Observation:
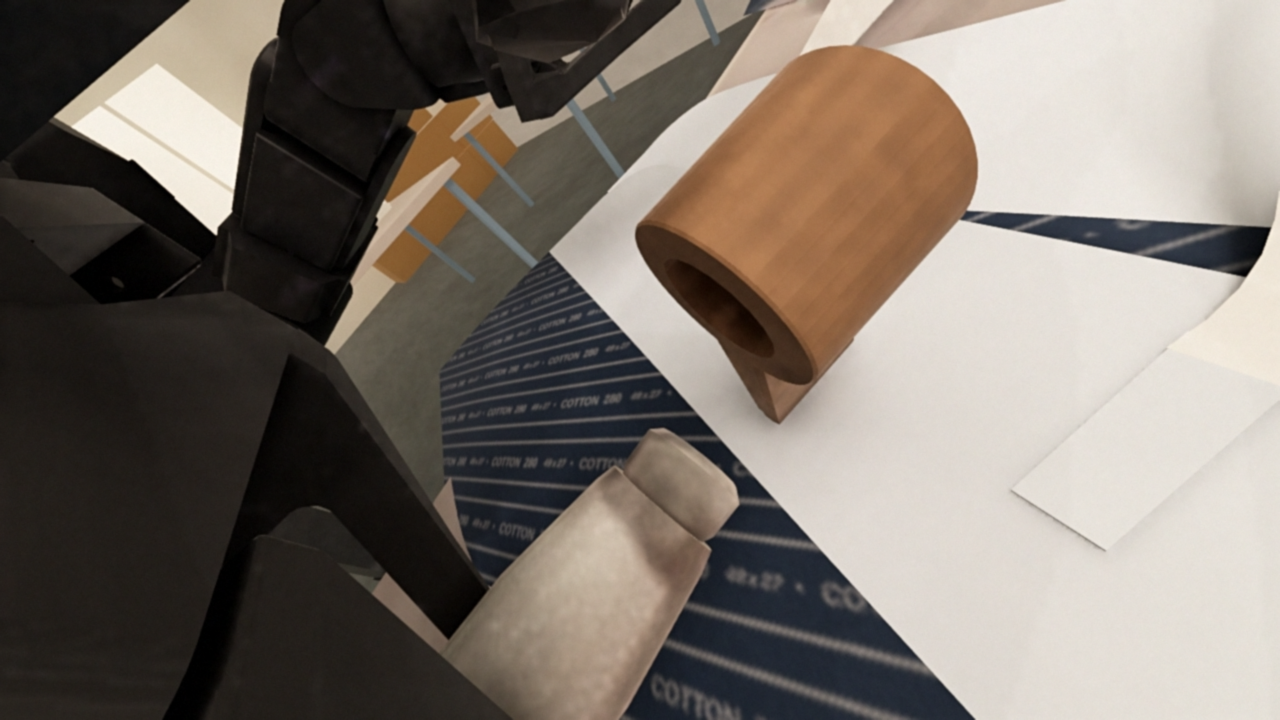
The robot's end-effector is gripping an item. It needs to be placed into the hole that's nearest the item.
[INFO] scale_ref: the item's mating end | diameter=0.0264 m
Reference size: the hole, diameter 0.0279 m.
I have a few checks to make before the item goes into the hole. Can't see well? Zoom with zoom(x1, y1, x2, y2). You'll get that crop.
zoom(390, 60, 1050, 720)
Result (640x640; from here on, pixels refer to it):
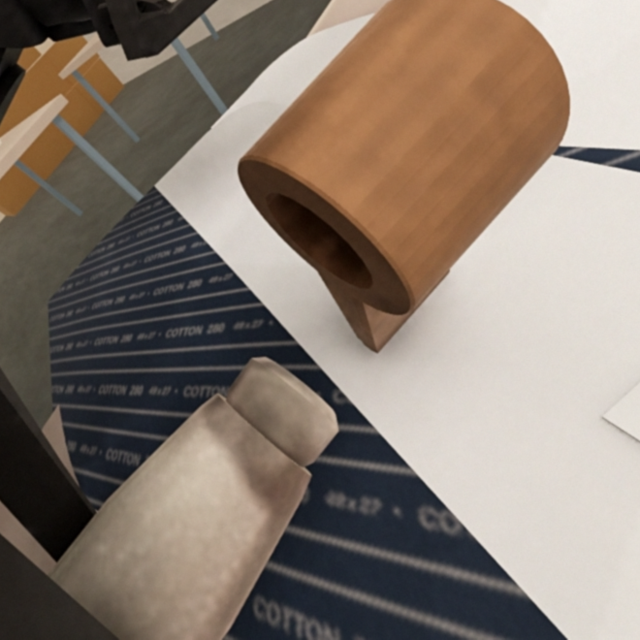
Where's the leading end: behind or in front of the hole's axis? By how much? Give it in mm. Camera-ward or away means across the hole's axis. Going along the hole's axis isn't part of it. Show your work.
Leading end at x=298, y=385, hole at x=316, y=242
Gap along the axis ≈ 24.1 mm
Pushed straight in, it lands at x=374, y=300
Its miss has a component of 7.1 px away from the viewer
Scale that way ≈ 1.19 px/mm
Offset = 7.1 / 1.19 = 6.0 mm
=> Behind, 6.0 mm
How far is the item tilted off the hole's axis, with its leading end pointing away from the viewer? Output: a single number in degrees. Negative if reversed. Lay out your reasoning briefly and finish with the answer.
Leading end at x=298, y=385
30 mm back along its center line: x=204, y=508
If it were straight, that would be at x=201, y=492
The difference has a component of 11.1 px toward the viewer
At about 2.3 px/mm, that's 11.1 / 2.3 = 4.8 mm
Its back end leans asin(4.8 / 30) = 9° that way, so its leading end points away from the viewer
=> 9
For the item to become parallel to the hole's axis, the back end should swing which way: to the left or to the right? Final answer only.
Left
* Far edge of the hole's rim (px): x=311, y=257
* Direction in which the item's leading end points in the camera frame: [0.64, -0.75, 0.20]
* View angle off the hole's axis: 76°
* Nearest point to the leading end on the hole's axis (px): x=236, y=330
